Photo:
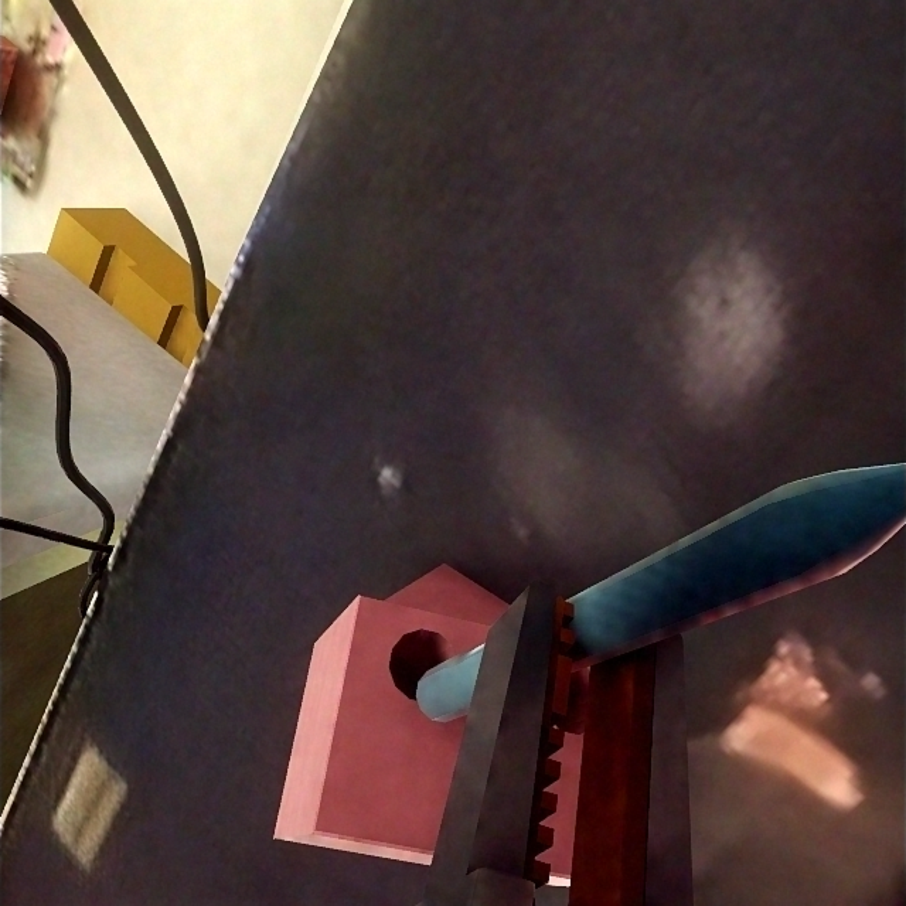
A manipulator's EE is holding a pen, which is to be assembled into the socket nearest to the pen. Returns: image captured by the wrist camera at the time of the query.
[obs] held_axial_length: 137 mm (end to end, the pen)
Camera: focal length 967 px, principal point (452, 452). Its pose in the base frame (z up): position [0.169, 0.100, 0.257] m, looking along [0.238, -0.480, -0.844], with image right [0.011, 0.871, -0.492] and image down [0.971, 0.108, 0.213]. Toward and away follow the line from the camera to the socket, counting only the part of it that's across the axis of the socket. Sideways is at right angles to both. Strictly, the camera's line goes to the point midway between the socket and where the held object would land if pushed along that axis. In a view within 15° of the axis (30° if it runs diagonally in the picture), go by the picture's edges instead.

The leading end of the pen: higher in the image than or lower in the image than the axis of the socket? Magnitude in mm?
6.9 mm lower
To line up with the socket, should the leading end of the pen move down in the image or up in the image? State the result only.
Up
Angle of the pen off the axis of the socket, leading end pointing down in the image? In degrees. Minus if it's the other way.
-1
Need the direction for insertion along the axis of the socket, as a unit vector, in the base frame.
[0.56, -0.65, -0.52]
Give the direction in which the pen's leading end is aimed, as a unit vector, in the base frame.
[0.55, -0.65, -0.52]
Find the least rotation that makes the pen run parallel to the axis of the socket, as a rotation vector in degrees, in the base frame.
[0, 0, 1]
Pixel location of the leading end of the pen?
(440, 695)
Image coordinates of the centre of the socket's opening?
(424, 665)
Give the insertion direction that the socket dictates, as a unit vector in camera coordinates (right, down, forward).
[-0.30, 0.37, 0.88]
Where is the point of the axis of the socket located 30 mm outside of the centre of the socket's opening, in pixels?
(468, 637)
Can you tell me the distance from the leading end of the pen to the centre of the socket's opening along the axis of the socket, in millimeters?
6.8
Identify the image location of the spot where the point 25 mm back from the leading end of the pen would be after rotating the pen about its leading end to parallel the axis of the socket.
(479, 675)
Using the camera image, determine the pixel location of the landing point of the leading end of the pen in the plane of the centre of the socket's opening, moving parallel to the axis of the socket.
(430, 699)
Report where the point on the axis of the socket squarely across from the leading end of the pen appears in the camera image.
(433, 659)
